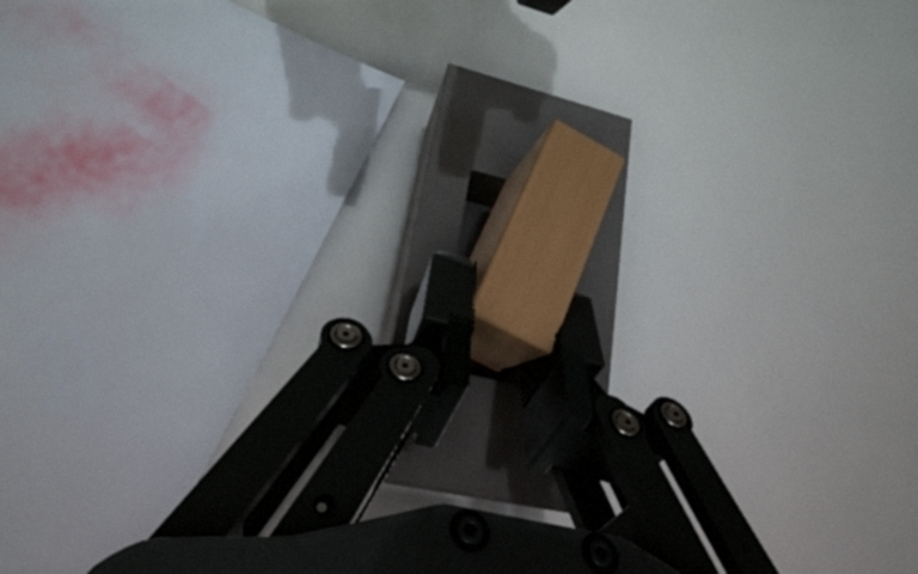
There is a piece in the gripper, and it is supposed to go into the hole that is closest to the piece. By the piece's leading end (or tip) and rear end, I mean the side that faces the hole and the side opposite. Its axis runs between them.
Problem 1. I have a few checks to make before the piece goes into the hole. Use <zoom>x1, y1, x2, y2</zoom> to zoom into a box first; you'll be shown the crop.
<zoom>270, 80, 710, 520</zoom>
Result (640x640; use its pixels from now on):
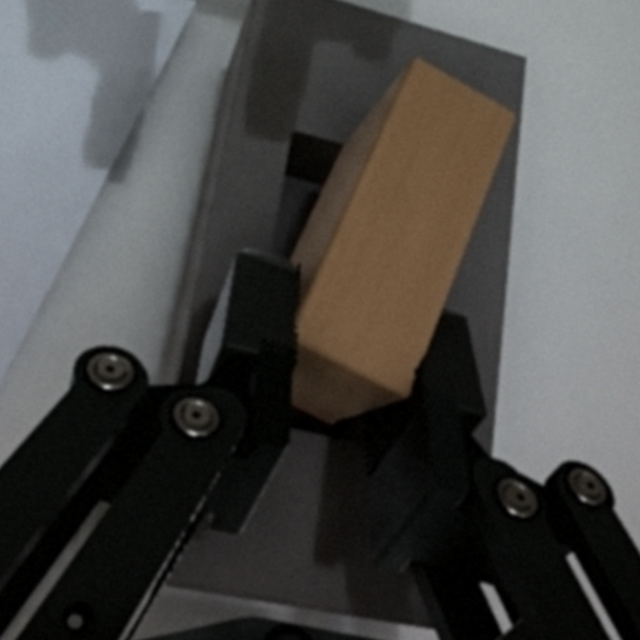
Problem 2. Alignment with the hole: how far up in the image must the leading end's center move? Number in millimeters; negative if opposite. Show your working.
Leading end at (337, 278), hole at (332, 281)
Gap along the axis ≈ 1.2 mm
Pushed straight in, it lands at (335, 280)
Its miss has a component of 1.5 px up in the image
Scale that way ≈ 5.83 px/mm
Offset = 1.5 / 5.83 = 0.3 mm
Answer: -0.3
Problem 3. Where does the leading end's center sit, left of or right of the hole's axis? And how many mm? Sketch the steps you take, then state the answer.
Leading end at (337, 278), hole at (332, 281)
Gap along the axis ≈ 1.2 mm
Pushed straight in, it lands at (335, 280)
Its miss has a component of 3.0 px right
Scale that way ≈ 5.82 px/mm
Offset = 3.0 / 5.82 = 0.5 mm
Answer: Right, 0.5 mm
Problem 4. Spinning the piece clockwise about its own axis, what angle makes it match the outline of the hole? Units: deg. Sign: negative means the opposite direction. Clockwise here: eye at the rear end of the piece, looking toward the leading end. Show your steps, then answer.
Across its leading end, its midline runs from (292, 254) to (382, 301)
Matched to the hole, that would run from (288, 265) to (385, 290)
So it's rolled about 14° clockwise
Answer: -14
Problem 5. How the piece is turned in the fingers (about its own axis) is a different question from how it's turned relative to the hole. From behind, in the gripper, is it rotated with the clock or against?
with
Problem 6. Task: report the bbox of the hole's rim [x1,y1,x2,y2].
[239, 129, 412, 446]
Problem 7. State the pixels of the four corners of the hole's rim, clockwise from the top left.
(292, 129), (412, 162), (376, 446), (239, 418)
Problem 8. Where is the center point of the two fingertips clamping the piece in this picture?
(333, 302)
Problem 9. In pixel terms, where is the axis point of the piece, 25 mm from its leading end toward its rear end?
(398, 227)
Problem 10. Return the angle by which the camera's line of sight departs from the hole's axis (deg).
24°
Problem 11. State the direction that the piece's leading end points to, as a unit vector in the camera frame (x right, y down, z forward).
[-0.25, 0.25, 0.94]
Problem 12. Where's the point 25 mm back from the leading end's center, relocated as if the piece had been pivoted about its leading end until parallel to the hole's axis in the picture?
(395, 226)
